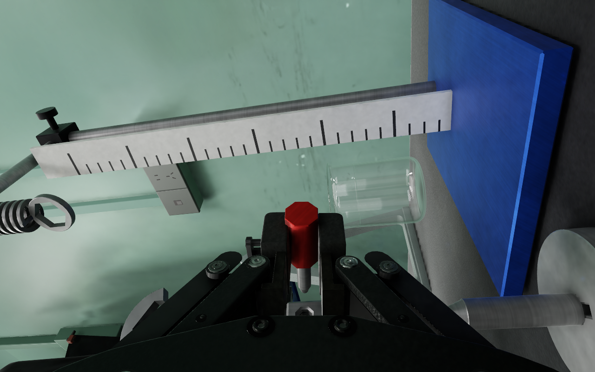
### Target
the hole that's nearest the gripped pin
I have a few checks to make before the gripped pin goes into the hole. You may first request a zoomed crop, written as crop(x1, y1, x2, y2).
crop(240, 230, 370, 360)
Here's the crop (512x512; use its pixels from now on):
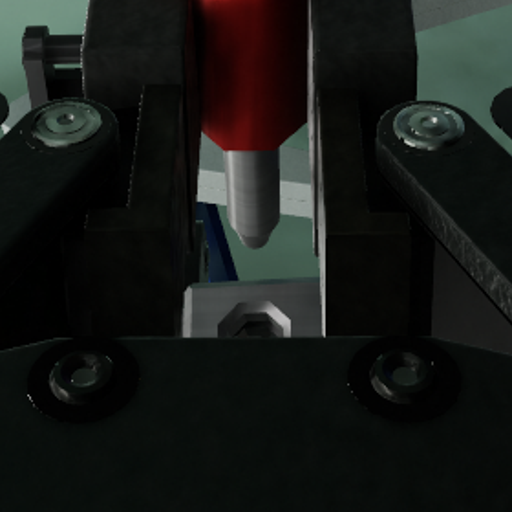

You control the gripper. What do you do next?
Tilt the gripped pin's tail end 9° left and 5° closer to the camera, pivoting on its leading end. Move the gripped pin 3.3 mm left and 7.8 mm closer to the camera. Then guide it straight in.
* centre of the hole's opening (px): (253, 337)
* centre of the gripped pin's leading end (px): (254, 237)
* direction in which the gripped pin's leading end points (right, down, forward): [0.03, 0.72, 0.69]
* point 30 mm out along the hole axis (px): (201, 201)
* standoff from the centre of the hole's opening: 3.3 mm
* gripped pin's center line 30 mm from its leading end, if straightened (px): (203, 85)
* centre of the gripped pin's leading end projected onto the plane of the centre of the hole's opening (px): (259, 251)
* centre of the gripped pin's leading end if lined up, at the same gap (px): (248, 325)
